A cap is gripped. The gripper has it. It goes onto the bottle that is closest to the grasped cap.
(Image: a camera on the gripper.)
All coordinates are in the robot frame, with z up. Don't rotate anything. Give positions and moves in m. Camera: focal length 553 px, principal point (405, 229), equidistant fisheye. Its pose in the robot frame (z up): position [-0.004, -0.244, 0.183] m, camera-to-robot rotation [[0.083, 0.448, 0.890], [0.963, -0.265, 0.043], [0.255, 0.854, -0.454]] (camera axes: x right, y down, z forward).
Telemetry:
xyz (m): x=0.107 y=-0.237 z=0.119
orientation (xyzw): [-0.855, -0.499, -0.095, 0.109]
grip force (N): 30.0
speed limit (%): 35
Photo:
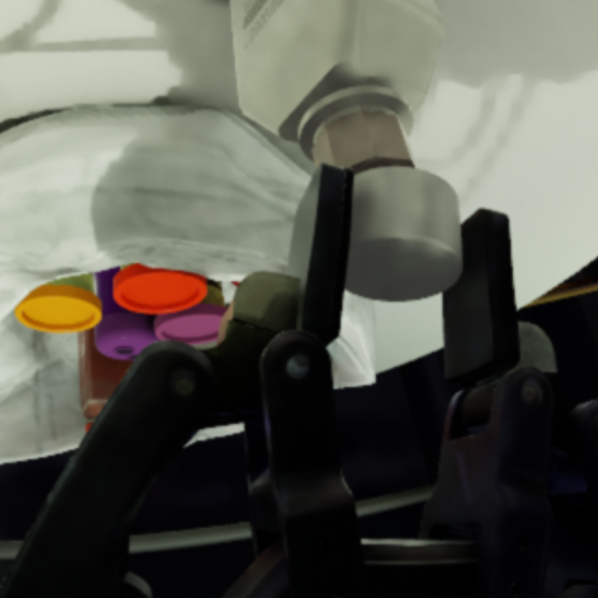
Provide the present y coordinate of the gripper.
-0.237 m

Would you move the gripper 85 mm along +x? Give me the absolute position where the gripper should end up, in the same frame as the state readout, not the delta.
x=0.192 y=-0.237 z=0.119
